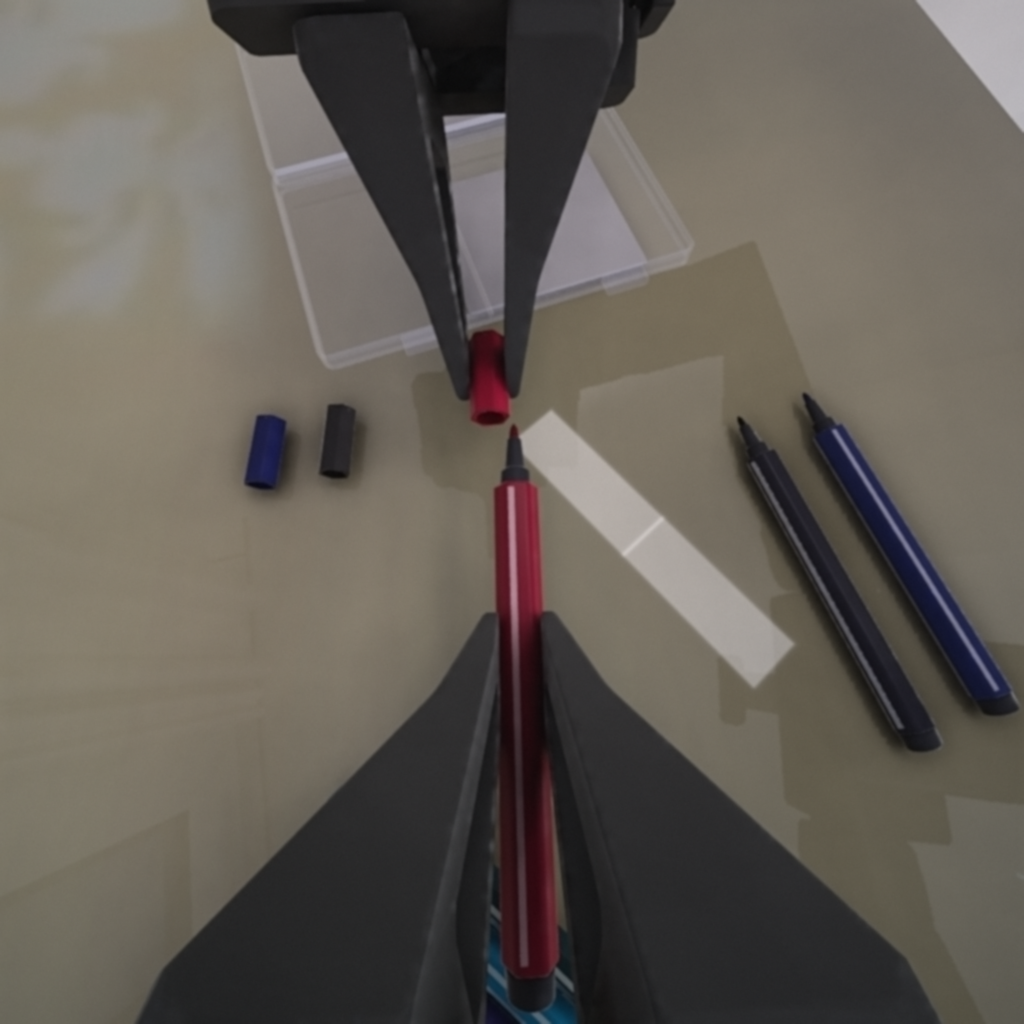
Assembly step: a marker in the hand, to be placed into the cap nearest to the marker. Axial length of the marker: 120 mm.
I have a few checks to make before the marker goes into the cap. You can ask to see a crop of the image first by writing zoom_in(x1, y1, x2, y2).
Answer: zoom_in(410, 310, 630, 530)
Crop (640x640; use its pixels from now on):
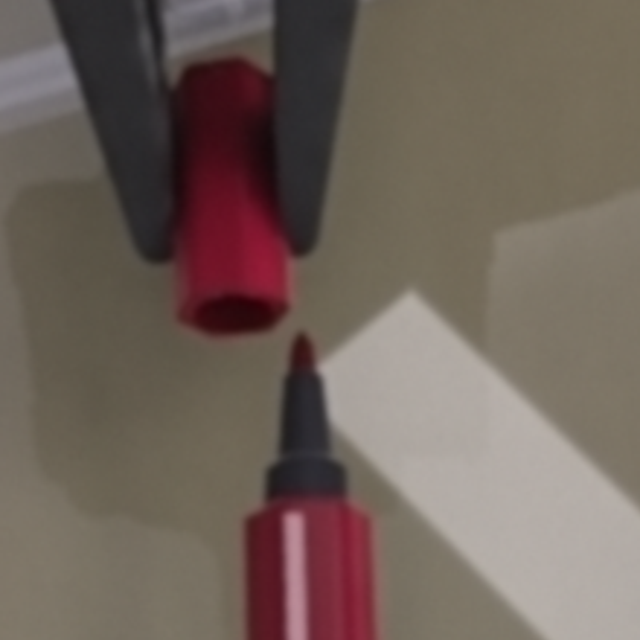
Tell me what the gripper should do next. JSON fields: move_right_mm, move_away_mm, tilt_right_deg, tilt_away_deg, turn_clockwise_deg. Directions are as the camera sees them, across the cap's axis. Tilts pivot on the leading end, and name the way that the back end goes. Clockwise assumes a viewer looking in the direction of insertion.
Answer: {"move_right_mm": -6.3, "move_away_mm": 11.2, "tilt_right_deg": 1, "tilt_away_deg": 0, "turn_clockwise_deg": 0}
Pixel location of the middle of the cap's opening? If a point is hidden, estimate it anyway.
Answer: [233, 314]
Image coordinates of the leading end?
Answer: [301, 330]
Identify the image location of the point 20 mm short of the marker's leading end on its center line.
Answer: [308, 543]
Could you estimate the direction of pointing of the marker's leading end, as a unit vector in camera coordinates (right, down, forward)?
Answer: [-0.03, -0.96, 0.27]
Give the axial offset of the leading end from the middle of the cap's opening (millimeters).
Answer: 7.6 mm
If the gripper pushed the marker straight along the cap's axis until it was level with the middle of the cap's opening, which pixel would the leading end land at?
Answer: [297, 254]
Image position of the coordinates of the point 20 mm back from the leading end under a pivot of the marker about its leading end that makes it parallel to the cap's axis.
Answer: [313, 543]
